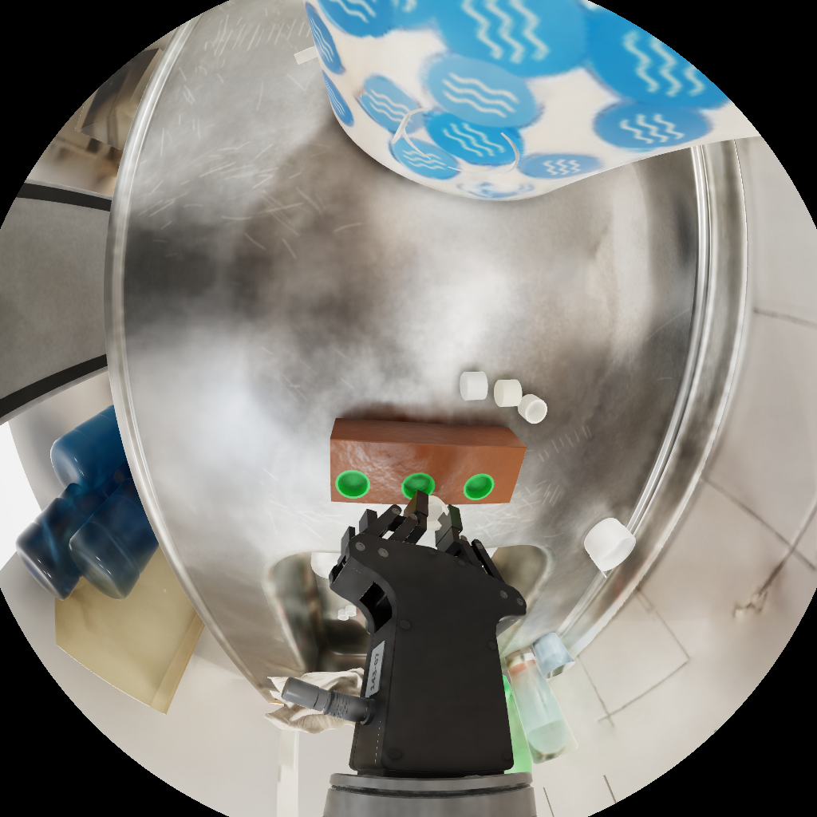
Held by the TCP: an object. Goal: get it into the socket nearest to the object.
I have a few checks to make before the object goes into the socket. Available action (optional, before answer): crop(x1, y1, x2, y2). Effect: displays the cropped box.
crop(380, 440, 480, 540)
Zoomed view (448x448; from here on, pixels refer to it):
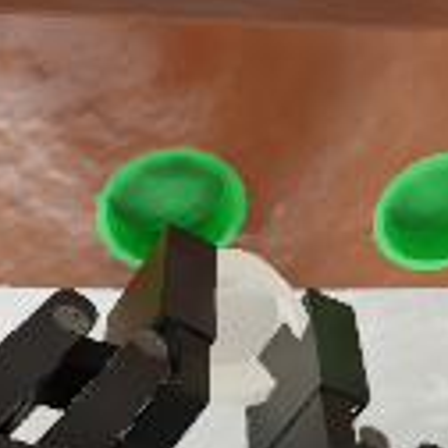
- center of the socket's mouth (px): (171, 211)
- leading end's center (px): (220, 310)
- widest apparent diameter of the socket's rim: 131 px
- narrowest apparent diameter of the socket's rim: 104 px
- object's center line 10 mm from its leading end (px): (235, 332)
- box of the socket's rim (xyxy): [105, 157, 236, 263]
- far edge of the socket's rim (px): (184, 261)
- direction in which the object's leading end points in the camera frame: [-0.12, 0.03, 0.99]
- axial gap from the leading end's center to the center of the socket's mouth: 17.4 mm
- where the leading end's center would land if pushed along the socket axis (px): (201, 238)
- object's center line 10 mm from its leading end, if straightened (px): (233, 356)
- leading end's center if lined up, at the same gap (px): (188, 283)
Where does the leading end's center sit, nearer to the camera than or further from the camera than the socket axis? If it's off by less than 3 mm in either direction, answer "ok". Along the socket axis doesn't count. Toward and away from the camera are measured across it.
further
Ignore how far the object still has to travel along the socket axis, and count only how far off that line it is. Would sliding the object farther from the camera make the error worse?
Yes
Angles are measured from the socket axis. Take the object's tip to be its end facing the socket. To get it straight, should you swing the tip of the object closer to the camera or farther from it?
closer
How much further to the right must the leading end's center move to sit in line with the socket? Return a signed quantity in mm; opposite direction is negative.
-3.3
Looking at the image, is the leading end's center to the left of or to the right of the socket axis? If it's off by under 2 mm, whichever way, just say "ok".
right
